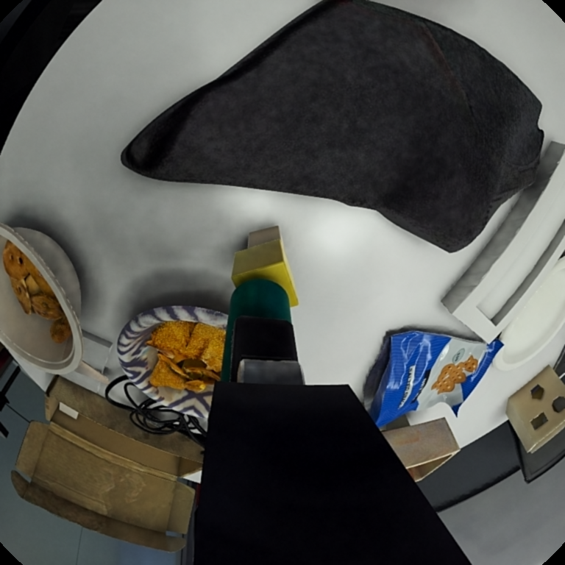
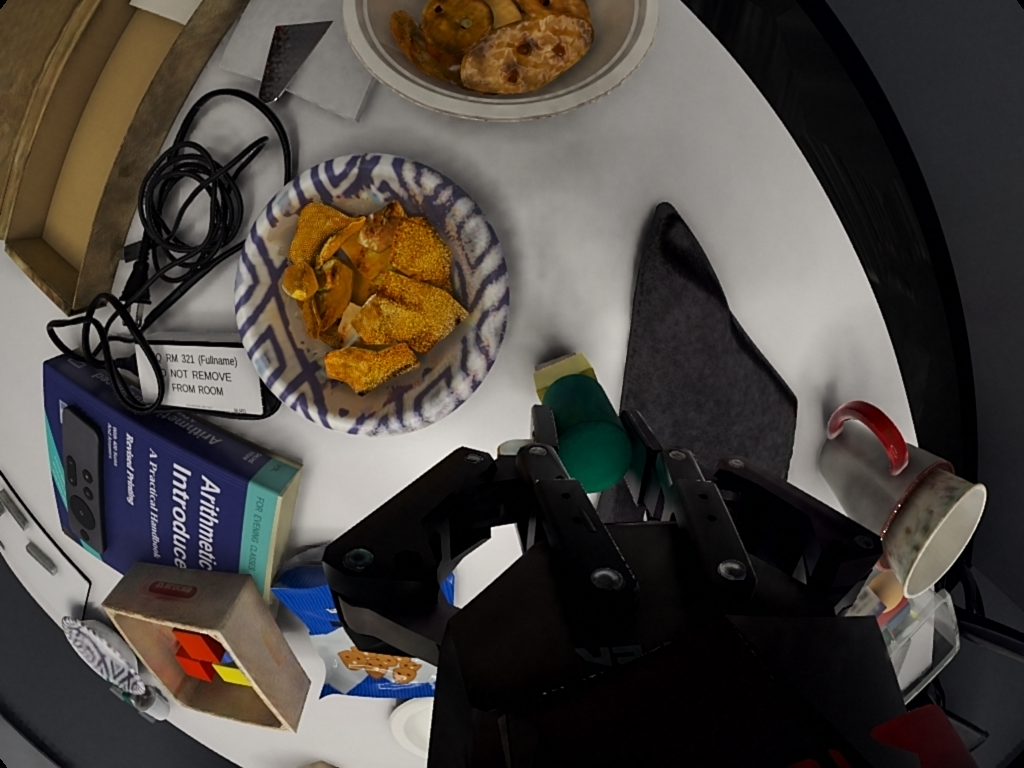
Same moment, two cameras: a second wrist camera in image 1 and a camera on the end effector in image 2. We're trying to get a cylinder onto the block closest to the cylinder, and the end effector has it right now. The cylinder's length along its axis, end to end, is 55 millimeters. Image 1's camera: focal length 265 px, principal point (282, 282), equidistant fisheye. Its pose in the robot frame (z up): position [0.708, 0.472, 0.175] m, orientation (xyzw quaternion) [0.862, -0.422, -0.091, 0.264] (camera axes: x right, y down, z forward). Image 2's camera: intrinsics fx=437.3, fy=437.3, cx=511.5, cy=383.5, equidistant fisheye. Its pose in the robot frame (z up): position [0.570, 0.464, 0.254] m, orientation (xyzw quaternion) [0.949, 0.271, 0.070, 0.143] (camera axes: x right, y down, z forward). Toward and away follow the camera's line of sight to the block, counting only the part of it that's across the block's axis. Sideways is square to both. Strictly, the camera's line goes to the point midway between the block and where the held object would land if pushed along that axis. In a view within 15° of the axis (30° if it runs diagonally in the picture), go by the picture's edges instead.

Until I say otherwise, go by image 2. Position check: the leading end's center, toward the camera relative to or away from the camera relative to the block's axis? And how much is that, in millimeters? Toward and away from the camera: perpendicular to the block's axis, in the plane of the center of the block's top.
toward, 4 mm
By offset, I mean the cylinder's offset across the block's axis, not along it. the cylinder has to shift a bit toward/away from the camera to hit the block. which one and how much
away, 4 mm
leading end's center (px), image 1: (259, 302)
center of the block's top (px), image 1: (266, 292)
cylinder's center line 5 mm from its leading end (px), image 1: (260, 308)
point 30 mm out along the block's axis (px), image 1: (267, 330)
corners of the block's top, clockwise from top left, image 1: (230, 277), (285, 261), (299, 306), (249, 319)
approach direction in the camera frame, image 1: [-0.07, -0.53, 0.84]
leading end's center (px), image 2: (574, 404)
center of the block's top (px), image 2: (574, 405)
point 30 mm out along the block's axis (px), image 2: (588, 430)
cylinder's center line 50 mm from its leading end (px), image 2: (590, 454)
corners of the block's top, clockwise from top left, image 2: (535, 390), (593, 366), (611, 419), (557, 441)
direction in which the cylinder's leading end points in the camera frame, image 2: [0.01, -0.33, 0.94]
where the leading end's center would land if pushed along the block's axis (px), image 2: (571, 398)
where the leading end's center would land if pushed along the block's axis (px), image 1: (259, 294)
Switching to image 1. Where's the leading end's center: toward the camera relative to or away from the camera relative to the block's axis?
away
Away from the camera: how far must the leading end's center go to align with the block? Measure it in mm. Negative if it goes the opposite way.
-1
